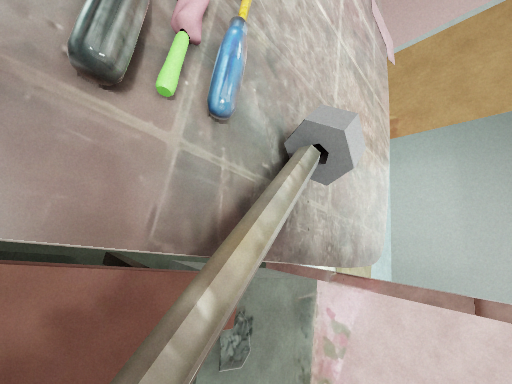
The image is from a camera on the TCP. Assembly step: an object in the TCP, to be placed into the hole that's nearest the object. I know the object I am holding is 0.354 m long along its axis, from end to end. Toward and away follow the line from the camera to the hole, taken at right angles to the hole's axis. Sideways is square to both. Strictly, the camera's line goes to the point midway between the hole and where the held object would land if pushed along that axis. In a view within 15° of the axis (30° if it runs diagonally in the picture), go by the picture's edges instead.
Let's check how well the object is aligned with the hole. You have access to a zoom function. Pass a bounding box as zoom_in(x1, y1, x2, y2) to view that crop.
zoom_in(260, 120, 370, 230)
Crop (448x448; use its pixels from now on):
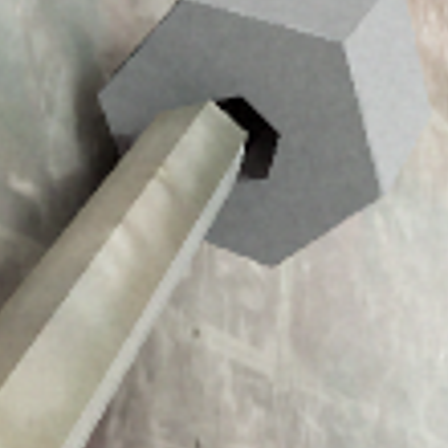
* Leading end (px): (201, 141)
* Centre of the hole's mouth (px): (230, 141)
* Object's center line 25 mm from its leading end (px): (165, 194)
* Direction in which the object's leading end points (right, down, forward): [0.46, -0.54, 0.71]
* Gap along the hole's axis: 7.6 mm
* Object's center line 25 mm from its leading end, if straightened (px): (150, 199)
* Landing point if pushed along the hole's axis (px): (215, 126)
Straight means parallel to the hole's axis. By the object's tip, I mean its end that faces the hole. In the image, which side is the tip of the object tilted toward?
Left
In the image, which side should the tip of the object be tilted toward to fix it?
Right
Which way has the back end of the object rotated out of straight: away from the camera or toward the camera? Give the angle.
Toward the camera, 7.4°
